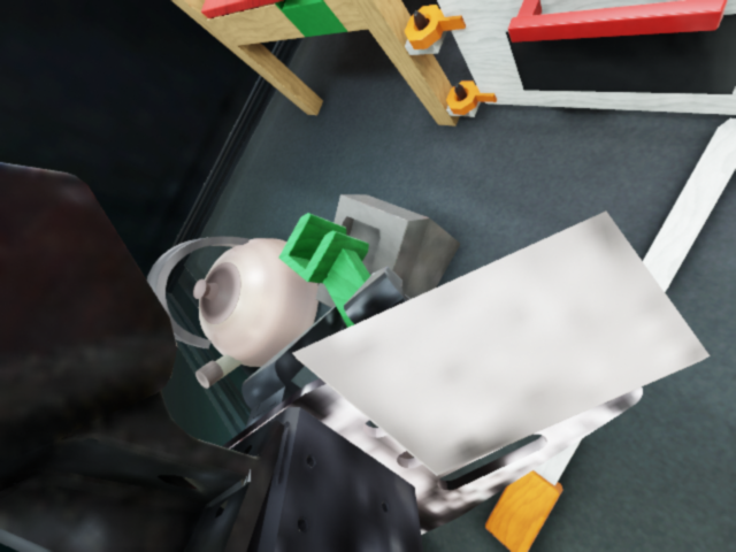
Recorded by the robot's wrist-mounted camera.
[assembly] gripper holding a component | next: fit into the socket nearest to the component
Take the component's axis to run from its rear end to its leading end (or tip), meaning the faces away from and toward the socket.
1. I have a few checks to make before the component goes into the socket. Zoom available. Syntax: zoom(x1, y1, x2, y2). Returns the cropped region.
zoom(260, 170, 400, 310)
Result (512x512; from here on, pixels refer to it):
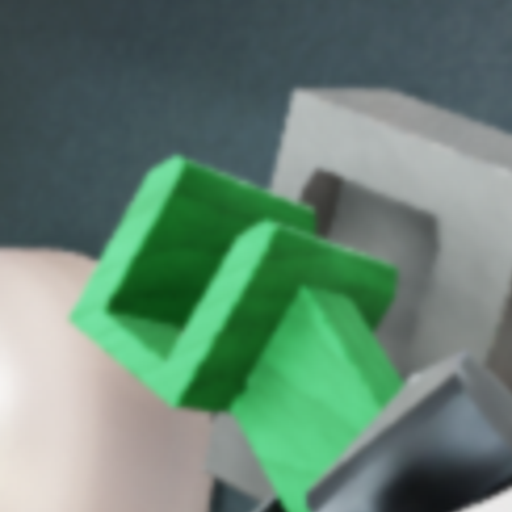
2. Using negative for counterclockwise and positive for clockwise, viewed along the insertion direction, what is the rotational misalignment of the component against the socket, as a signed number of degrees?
+10°
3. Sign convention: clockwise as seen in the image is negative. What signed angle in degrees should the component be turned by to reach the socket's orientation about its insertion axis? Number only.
10
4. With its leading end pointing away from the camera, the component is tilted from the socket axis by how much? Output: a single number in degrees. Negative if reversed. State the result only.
7
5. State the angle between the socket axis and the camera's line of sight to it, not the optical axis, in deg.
33 deg
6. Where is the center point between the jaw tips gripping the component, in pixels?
(361, 442)
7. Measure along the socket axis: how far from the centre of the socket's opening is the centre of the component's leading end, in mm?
15 mm
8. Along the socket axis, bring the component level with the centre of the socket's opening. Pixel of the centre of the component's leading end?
(361, 301)
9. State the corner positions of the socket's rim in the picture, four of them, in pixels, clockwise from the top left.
(308, 163), (447, 220), (393, 404), (264, 341)
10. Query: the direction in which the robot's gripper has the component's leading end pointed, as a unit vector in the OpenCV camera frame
[0.45, 0.08, 0.89]
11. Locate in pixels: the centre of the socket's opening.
(351, 283)
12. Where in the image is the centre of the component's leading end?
(312, 313)
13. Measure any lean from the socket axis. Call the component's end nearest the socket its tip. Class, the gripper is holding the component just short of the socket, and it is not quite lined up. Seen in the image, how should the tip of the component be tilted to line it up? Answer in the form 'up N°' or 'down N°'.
up 14°
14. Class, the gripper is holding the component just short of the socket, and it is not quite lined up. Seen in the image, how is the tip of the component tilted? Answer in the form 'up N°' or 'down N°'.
down 14°
